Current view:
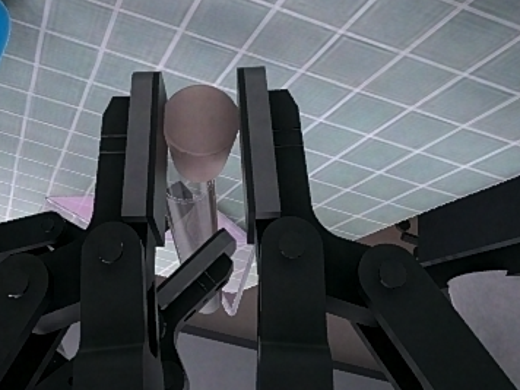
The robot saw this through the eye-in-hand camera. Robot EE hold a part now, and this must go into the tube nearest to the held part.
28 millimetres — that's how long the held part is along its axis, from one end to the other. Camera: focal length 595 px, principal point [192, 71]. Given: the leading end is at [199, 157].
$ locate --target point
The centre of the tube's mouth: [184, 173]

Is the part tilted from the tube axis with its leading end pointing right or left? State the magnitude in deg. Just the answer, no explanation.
3° left
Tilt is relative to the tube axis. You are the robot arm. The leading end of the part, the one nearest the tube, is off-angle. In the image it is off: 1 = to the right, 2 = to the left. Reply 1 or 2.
2
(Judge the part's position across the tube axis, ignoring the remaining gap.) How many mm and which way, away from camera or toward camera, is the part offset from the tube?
4 mm toward the camera.
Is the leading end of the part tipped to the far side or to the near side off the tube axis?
far side
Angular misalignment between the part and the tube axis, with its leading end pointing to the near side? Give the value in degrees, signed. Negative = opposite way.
-4
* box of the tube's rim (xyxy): [158, 149, 211, 199]
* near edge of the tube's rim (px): [188, 198]
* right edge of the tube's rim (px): [211, 169]
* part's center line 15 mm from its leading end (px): [200, 137]
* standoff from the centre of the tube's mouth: 20 mm
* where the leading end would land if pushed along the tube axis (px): [202, 183]
